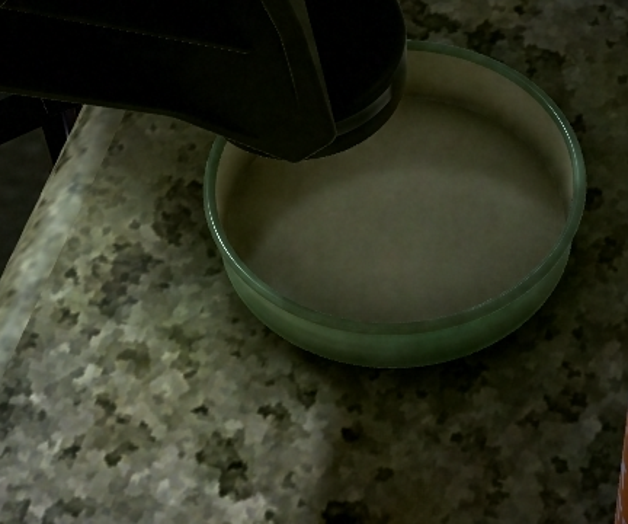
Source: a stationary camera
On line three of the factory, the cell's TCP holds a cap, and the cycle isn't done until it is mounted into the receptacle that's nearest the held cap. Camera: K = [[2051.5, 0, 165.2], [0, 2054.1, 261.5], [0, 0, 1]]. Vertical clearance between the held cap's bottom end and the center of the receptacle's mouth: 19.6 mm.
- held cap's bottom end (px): (300, 77)
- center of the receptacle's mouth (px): (392, 176)
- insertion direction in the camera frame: [0.11, 0.61, 0.78]
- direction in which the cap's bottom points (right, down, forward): [0.12, 0.56, 0.82]
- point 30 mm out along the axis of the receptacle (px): (388, 70)
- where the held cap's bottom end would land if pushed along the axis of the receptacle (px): (306, 145)
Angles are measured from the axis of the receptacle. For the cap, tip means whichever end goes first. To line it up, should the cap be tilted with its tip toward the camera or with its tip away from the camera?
Tilt it 4° with its tip toward the camera.
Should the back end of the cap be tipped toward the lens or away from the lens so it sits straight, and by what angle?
Away from the lens, 4°
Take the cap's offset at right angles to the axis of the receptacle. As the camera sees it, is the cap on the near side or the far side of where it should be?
the far side
